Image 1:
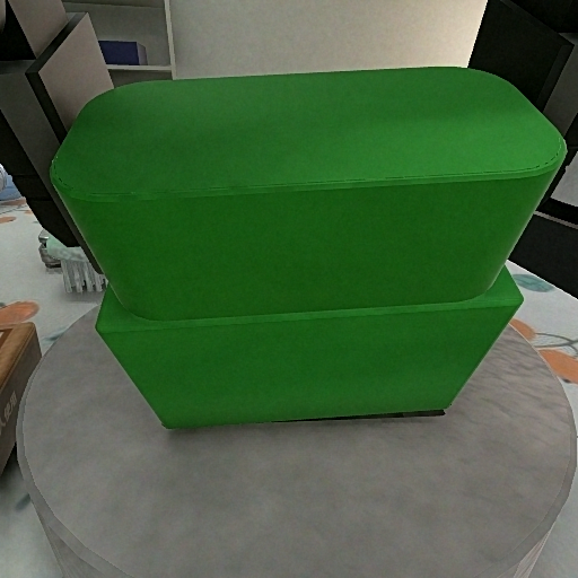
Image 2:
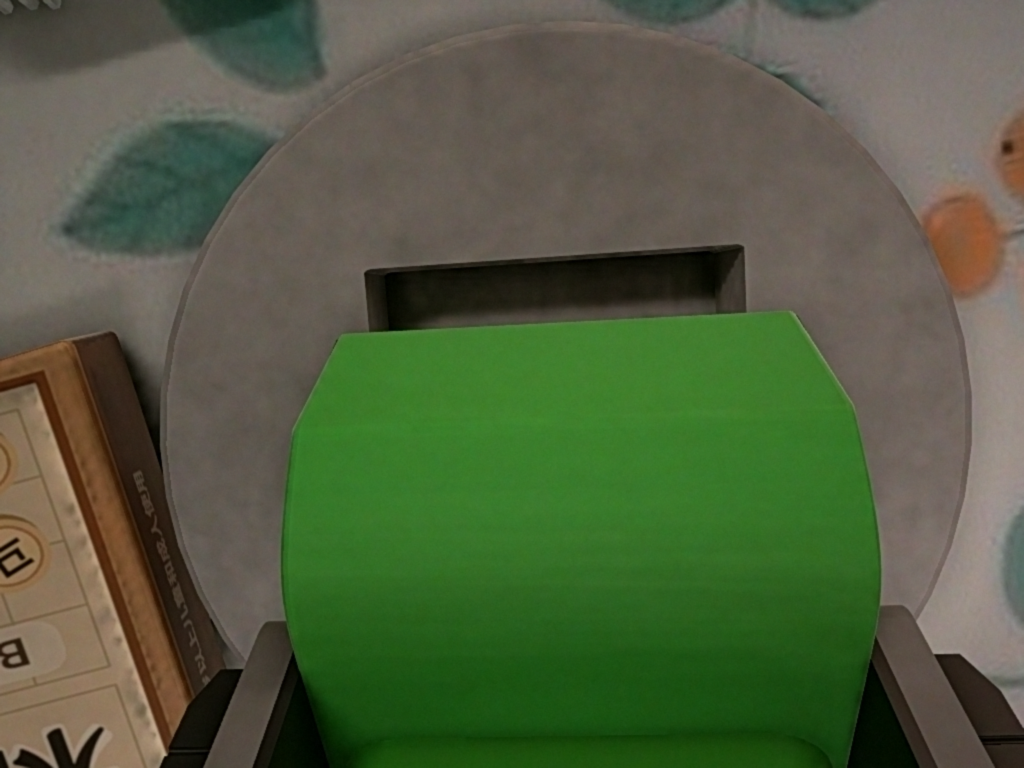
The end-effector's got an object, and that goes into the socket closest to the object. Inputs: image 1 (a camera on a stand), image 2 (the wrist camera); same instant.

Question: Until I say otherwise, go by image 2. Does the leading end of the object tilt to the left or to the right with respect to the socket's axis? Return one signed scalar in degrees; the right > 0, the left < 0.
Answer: 2
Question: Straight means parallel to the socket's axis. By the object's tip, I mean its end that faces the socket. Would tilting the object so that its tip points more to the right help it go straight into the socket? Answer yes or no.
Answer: no
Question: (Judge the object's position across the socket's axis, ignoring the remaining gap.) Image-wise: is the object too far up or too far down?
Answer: Too far down
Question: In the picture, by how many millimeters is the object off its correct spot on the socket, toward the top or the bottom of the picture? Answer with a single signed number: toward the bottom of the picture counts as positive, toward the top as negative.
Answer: +6.2 mm
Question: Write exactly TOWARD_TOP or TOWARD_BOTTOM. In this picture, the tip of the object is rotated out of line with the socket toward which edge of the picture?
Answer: TOWARD_TOP
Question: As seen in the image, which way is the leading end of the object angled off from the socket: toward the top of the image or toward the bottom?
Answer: top
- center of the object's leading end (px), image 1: [297, 304]
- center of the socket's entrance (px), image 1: [295, 339]
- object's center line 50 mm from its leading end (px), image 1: [295, 125]
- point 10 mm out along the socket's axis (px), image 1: [296, 310]
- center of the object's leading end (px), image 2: [571, 503]
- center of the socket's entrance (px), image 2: [564, 445]
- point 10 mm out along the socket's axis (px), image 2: [568, 457]
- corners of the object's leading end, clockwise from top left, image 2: [337, 332], [796, 309], [758, 640], [403, 648]
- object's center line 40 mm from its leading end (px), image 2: [580, 729]
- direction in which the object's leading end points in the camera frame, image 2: [0.04, -0.50, 0.86]
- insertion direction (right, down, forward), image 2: [0.01, -0.11, 0.99]
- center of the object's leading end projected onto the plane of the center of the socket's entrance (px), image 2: [565, 480]
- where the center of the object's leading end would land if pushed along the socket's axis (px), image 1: [296, 351]
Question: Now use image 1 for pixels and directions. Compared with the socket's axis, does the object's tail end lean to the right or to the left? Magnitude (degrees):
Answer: left, 1 degree
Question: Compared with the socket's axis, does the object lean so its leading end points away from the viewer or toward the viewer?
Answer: away
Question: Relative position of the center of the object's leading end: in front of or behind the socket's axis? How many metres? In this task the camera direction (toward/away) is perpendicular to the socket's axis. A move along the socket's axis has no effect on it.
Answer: in front, 0.0062 m
